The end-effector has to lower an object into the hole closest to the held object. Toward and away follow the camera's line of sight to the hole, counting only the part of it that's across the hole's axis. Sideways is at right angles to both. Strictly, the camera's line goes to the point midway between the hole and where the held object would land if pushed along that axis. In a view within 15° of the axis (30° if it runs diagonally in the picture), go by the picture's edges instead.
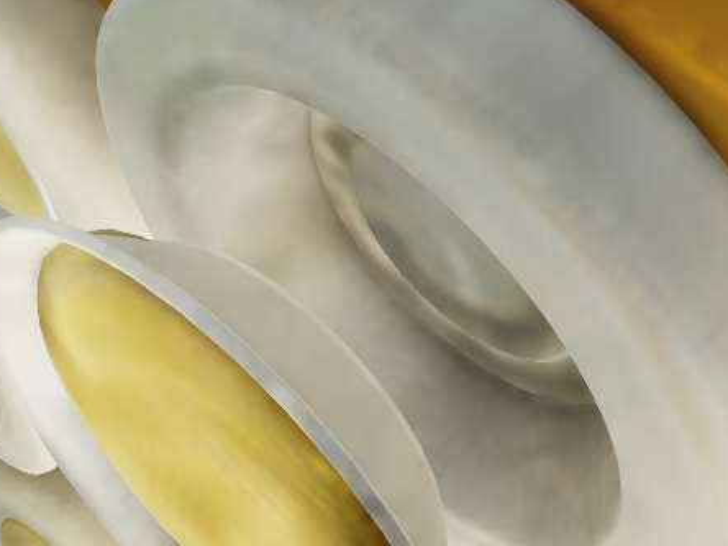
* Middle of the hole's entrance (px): (381, 327)
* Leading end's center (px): (286, 403)
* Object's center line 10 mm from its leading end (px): (227, 464)
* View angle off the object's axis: 68 degrees
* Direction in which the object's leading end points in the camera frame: [0.63, -0.51, 0.58]
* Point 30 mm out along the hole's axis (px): (201, 503)
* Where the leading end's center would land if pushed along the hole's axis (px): (375, 318)
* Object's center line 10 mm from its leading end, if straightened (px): (224, 463)

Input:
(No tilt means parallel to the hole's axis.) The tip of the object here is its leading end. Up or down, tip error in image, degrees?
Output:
Up 2°

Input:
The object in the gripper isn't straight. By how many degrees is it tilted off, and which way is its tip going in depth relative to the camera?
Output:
3°, tip away from the camera

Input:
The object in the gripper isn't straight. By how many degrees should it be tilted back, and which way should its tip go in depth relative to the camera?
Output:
3°, tip toward the camera

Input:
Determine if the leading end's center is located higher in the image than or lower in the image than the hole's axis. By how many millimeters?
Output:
1 mm higher

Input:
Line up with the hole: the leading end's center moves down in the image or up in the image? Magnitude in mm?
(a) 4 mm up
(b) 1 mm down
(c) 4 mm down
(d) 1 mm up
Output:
b
